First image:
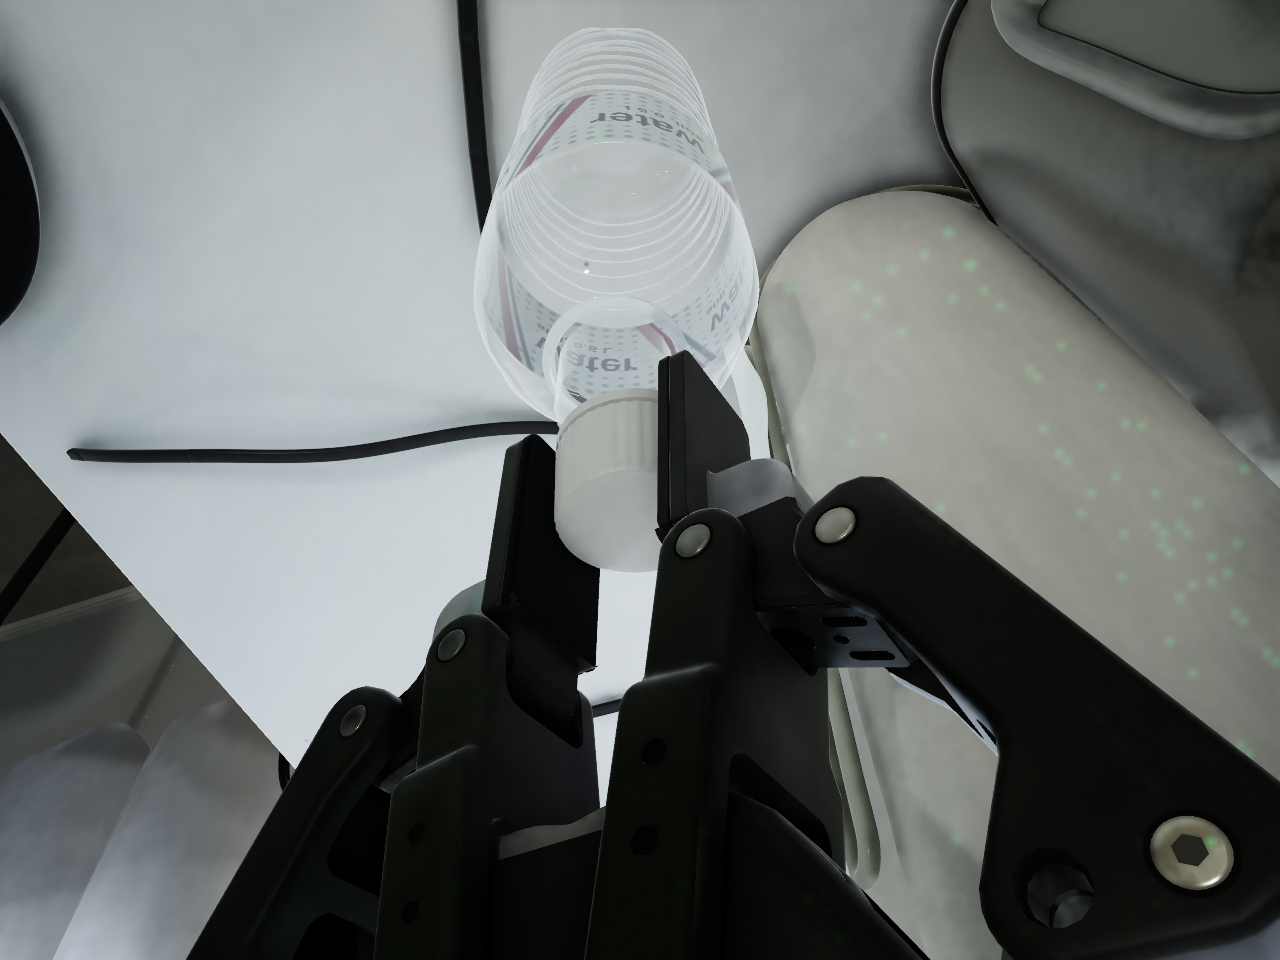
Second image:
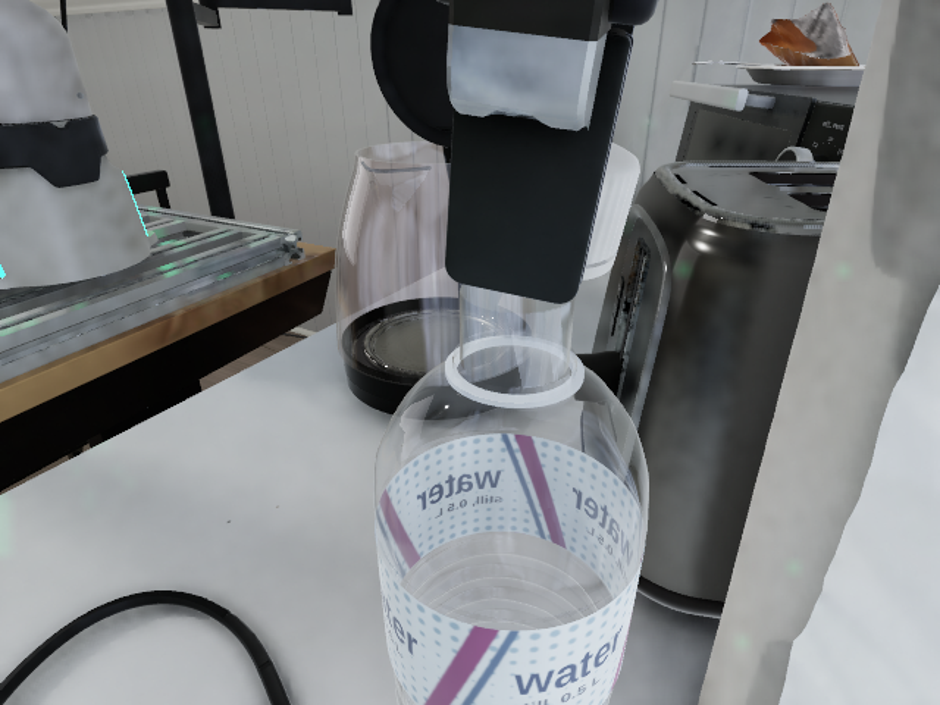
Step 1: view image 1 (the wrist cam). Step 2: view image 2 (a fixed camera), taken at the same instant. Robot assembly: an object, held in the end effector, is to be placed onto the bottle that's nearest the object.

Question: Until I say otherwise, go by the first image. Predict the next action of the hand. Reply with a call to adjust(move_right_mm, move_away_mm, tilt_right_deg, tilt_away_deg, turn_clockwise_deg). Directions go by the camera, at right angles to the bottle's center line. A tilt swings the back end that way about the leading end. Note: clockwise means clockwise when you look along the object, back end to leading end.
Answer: adjust(-3.4, -2.4, 0, -11, 0)
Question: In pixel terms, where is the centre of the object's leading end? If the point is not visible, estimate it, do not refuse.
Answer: [634, 447]
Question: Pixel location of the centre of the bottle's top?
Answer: [615, 409]
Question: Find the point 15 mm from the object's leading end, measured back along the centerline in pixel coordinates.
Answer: [636, 511]
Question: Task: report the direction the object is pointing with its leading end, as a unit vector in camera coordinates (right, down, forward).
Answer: [-0.03, -0.73, 0.69]
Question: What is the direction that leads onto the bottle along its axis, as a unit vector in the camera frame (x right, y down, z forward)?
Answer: [-0.02, -0.59, 0.81]
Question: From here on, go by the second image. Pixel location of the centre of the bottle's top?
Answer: [516, 289]
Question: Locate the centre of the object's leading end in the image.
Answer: [540, 245]
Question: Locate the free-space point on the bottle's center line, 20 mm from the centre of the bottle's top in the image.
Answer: [521, 183]
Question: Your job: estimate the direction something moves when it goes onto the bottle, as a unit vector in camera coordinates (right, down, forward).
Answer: [0.00, 0.89, 0.46]
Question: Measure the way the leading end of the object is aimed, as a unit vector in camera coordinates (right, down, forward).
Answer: [-0.13, 0.81, 0.58]
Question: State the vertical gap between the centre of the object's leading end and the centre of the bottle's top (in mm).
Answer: 9 mm
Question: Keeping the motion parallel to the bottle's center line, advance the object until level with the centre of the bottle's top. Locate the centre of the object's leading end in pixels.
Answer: [538, 288]
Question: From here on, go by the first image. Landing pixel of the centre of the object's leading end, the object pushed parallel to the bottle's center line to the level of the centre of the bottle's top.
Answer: [633, 420]
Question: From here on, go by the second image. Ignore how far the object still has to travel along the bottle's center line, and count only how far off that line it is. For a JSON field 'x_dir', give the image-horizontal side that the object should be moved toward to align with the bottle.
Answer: left
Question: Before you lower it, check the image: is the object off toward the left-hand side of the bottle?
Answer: No
